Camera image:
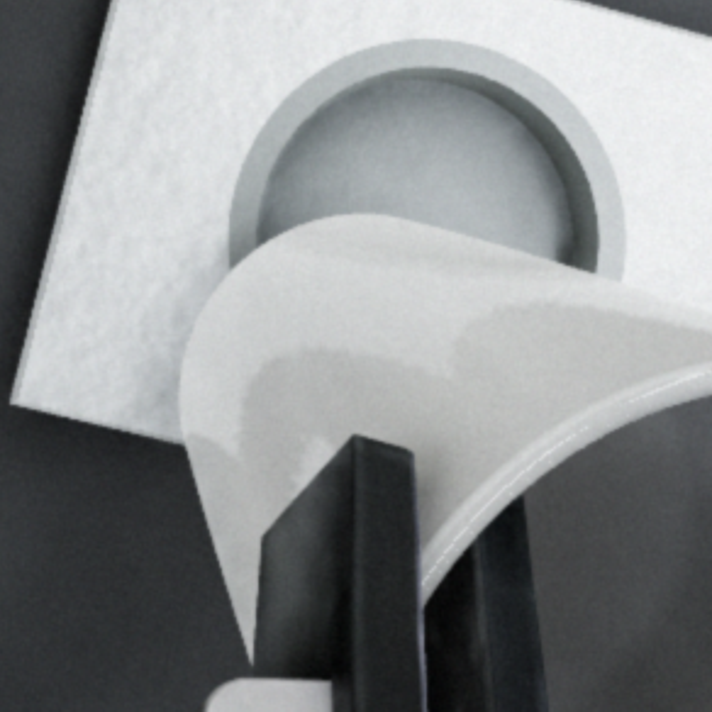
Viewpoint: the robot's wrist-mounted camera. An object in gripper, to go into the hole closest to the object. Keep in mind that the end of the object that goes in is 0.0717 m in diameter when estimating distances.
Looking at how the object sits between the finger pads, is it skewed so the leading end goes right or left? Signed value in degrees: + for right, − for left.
-1
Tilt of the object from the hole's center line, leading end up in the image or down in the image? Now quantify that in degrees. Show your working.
Leading end at (350, 385)
50 mm back along its center line: (443, 478)
If it were straight, that would be at (385, 417)
The difference has a component of 62.7 px down in the image
At about 6.31 px/mm, that's 62.7 / 6.31 = 9.9 mm
Its tail end leans asin(9.9 / 50) = 11° that way, so its leading end points up in the image
So: Up, 11 degrees
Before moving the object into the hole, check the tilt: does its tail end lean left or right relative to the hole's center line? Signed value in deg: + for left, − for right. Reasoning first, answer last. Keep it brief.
Leading end at (350, 385)
50 mm back along its center line: (443, 478)
If it were straight, that would be at (385, 417)
The difference has a component of 60.9 px right
At about 6.26 px/mm, that's 60.9 / 6.26 = 9.7 mm
Its tail end leans asin(9.7 / 50) = 11° that way, so its leading end points left
So: -11
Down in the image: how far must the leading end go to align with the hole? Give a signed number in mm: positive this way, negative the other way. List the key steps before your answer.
Leading end at (350, 385), hole at (429, 240)
Gap along the axis ≈ 18.2 mm
Pushed straight in, it lands at (341, 376)
Its miss has a component of 135.2 px down in the image
Scale that way ≈ 4.75 px/mm
Offset = 135.2 / 4.75 = 28.5 mm
So: -28.5
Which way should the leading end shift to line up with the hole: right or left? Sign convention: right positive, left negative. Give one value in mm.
18.7
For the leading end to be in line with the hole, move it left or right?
Right
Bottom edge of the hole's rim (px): (429, 413)
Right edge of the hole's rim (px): (599, 240)
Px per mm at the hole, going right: 4.7
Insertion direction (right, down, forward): [-0.08, -0.02, 1.00]
